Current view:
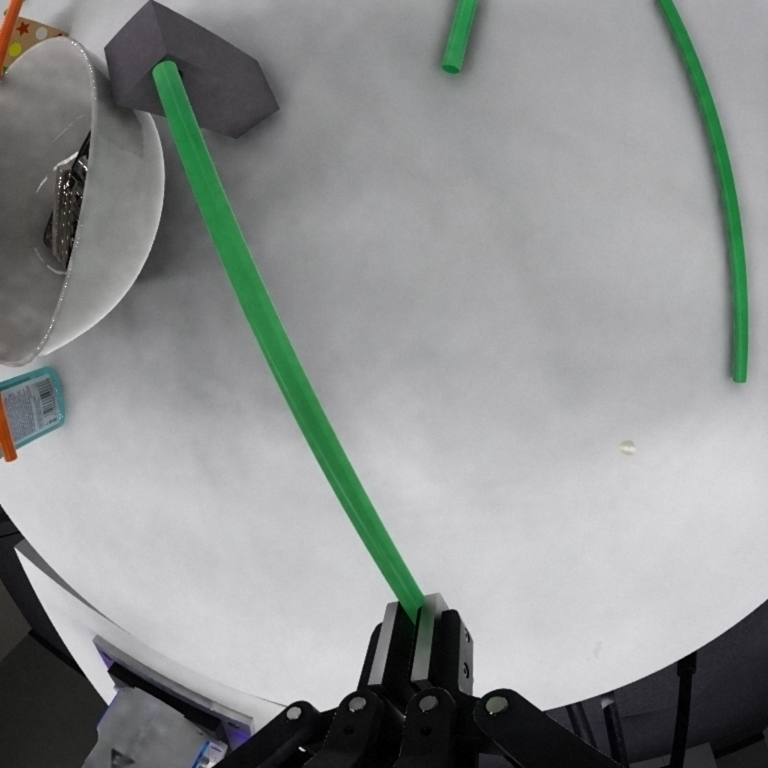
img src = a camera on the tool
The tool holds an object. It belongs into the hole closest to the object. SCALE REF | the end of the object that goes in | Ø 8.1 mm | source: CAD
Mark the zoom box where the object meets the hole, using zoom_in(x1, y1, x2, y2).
zoom_in(70, 10, 210, 150)
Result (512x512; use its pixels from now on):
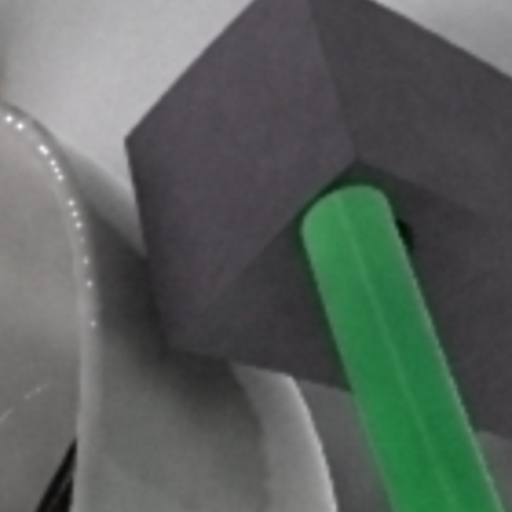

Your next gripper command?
Move the object 8.6 mm farther from the camera. Then guide it straight in.

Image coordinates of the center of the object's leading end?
(344, 217)

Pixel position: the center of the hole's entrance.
(364, 254)

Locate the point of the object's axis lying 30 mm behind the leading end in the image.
(423, 442)

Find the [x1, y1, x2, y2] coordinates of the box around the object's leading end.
[301, 185, 387, 249]

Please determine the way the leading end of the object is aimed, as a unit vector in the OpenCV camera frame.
[-0.42, -0.89, -0.17]

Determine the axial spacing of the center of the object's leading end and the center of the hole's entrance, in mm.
2.1 mm

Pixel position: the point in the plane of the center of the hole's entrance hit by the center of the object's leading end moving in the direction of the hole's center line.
(340, 204)
